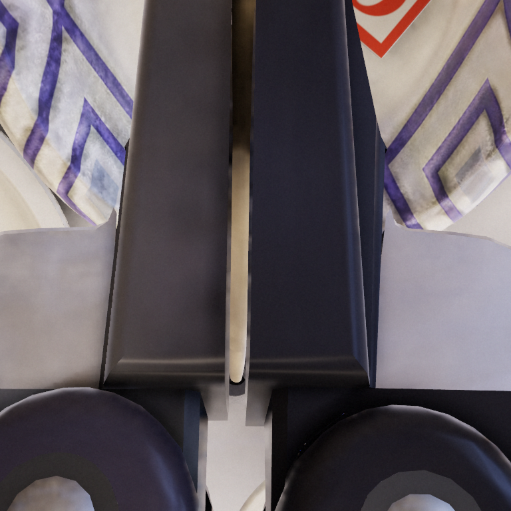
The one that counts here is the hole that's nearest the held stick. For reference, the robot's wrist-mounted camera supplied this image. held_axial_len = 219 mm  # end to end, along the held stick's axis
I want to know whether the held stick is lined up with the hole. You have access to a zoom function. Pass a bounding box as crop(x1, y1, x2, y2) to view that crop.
crop(190, 340, 290, 440)
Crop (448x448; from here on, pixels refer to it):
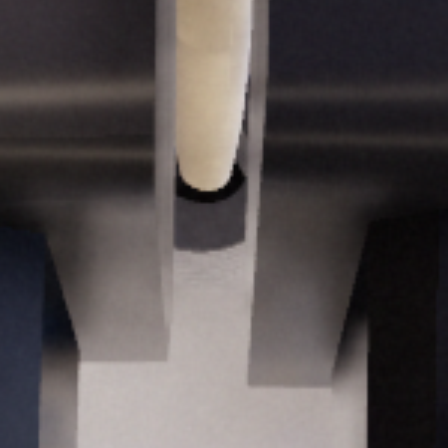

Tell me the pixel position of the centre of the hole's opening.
(201, 156)

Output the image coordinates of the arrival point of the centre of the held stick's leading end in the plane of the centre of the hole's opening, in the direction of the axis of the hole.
(204, 186)

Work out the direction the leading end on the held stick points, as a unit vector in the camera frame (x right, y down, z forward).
[-0.04, 0.37, 0.93]

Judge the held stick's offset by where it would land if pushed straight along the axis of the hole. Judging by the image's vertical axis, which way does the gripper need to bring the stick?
Up

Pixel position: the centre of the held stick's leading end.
(205, 170)

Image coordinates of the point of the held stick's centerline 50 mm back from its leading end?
(210, 27)

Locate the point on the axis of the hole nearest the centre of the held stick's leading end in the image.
(202, 140)

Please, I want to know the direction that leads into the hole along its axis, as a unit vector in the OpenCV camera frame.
[-0.04, 0.38, 0.92]
